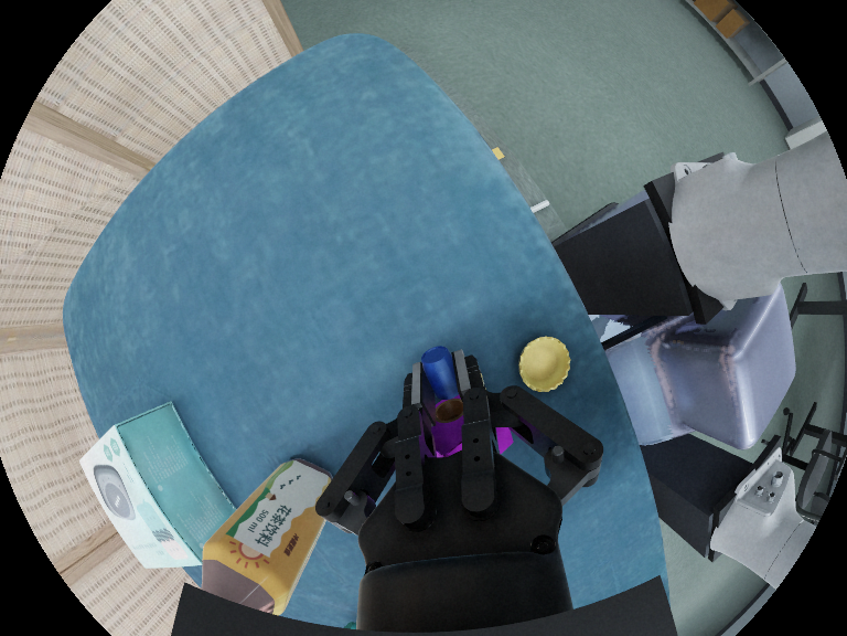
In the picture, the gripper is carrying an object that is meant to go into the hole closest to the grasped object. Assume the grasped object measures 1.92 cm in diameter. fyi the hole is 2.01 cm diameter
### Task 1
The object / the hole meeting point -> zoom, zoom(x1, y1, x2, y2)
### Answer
zoom(400, 340, 520, 460)
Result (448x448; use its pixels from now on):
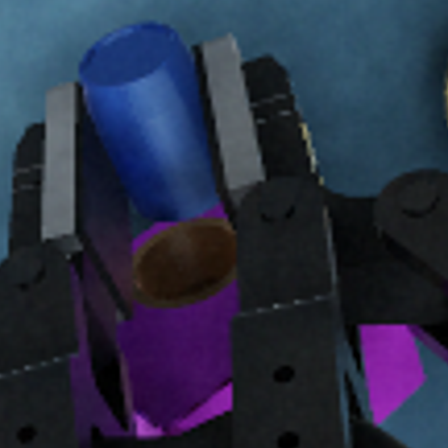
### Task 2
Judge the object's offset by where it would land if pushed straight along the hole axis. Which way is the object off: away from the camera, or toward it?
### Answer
toward
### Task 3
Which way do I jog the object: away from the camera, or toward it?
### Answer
away
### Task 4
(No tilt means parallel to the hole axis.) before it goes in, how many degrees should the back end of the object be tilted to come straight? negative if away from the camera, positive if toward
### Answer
-5°
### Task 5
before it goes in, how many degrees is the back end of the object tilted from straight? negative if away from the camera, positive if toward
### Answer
+5°
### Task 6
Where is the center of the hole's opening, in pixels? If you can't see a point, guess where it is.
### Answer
(186, 261)
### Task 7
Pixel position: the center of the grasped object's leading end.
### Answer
(184, 183)
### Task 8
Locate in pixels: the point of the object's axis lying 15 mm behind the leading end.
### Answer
(156, 118)
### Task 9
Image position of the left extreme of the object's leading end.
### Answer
(132, 205)
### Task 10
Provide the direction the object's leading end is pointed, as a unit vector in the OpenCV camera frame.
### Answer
[0.35, 0.84, 0.42]
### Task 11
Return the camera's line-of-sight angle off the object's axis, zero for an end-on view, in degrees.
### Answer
51 degrees
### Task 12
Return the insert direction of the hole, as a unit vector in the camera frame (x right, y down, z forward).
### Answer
[0.36, 0.87, 0.33]
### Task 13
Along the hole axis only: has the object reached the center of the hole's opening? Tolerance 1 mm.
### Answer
No
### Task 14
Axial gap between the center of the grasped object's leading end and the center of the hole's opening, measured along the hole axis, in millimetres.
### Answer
18.8 mm
